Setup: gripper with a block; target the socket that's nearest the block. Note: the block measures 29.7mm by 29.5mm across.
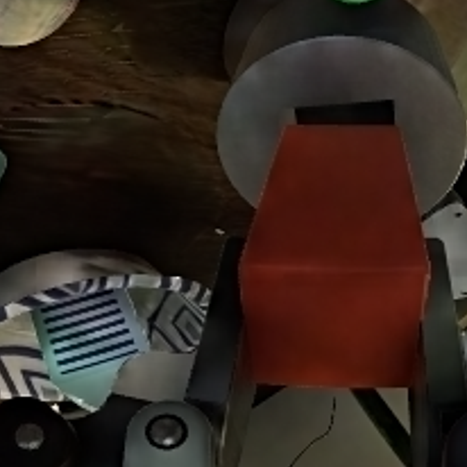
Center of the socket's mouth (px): [341, 151]
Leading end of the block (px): [341, 175]
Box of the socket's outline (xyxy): [276, 99, 401, 196]
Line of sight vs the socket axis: 37.4°
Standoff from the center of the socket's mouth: 13.2 mm
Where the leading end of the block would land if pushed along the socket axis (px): [342, 145]
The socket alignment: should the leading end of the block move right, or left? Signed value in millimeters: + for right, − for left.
-0.1
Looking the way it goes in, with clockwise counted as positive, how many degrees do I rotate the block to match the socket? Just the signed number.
-6.4
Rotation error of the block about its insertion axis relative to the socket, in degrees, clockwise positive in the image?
+6.4
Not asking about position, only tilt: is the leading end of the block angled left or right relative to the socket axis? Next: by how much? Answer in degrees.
0.4° right
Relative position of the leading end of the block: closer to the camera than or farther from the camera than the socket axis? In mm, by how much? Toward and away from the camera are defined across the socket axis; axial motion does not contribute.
2.1 mm closer
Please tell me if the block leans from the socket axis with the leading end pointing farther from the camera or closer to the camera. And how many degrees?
12.3° farther
